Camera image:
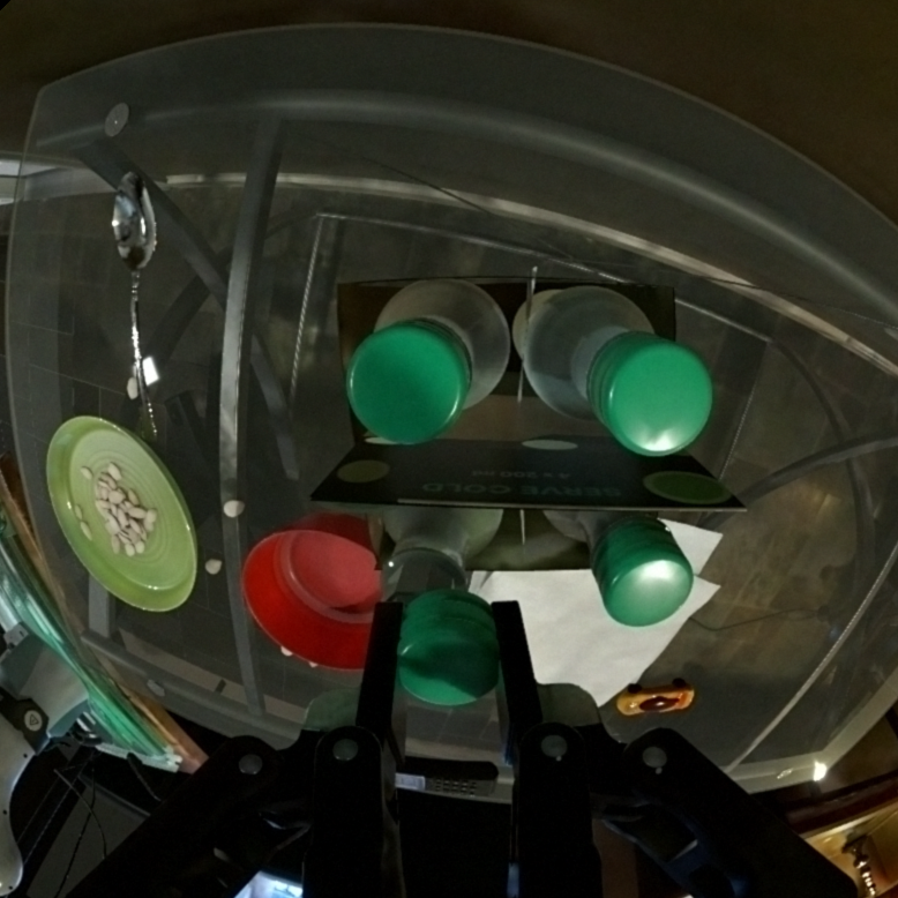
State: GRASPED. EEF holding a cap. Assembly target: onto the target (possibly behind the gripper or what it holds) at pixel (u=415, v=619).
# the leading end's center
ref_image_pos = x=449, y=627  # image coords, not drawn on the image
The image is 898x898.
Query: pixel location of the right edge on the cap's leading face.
x=498, y=633
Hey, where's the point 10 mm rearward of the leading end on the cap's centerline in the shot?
x=449, y=653
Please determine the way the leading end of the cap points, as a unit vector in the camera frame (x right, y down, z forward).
[-0.01, -0.30, 0.95]
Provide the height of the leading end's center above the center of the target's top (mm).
4.4
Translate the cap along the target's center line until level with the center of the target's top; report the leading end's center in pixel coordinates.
x=451, y=616
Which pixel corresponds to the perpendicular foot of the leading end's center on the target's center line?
x=412, y=630
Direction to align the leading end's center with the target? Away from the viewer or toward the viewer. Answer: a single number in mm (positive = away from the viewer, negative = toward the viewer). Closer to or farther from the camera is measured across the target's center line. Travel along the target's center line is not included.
3.1
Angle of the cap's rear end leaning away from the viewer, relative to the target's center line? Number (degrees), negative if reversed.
-4
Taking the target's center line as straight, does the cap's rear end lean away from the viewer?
No
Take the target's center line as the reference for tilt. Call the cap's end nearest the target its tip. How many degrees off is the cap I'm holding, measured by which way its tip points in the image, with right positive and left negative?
-4°
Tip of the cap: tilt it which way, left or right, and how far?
4° to the right
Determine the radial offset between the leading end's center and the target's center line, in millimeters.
9.8
